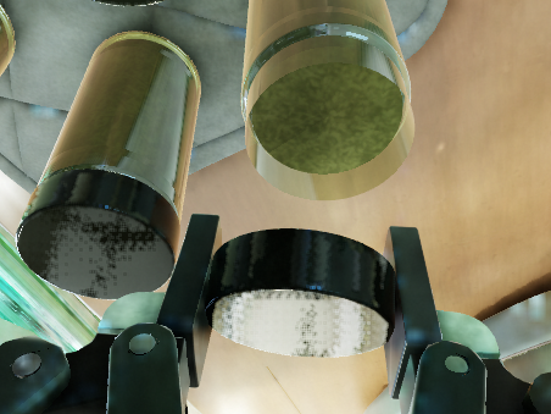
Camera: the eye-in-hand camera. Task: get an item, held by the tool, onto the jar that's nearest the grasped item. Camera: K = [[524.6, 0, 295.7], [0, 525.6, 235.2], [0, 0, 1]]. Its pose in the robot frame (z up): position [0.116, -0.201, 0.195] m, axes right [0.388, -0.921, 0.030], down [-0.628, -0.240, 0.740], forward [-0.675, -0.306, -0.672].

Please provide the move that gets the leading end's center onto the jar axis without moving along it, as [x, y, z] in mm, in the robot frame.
[24.8, 3.0, 0.0]
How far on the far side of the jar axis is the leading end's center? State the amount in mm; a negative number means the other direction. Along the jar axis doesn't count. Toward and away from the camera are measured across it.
23.4
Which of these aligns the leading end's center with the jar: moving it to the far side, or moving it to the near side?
near side
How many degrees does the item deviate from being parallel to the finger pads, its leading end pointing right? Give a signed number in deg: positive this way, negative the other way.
3
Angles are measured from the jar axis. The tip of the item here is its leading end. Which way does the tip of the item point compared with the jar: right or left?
Right
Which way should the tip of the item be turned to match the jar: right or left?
Left
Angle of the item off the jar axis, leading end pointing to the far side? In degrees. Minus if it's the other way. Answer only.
-12
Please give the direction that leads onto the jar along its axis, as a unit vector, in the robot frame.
[0.00, 0.00, -1.00]
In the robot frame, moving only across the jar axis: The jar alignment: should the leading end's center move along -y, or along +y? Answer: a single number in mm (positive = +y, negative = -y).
3.0
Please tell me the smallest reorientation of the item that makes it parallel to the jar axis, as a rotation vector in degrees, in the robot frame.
[2, 14, 0]
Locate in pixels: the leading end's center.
(303, 274)
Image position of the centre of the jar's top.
(327, 117)
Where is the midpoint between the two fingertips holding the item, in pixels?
(303, 245)
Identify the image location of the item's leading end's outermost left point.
(214, 270)
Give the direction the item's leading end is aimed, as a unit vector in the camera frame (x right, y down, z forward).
[0.10, -0.86, 0.50]
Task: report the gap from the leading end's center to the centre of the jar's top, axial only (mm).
30.1 mm
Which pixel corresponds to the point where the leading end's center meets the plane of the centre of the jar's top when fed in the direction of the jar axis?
(299, 189)
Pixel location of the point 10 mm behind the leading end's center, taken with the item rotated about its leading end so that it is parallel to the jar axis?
(304, 309)
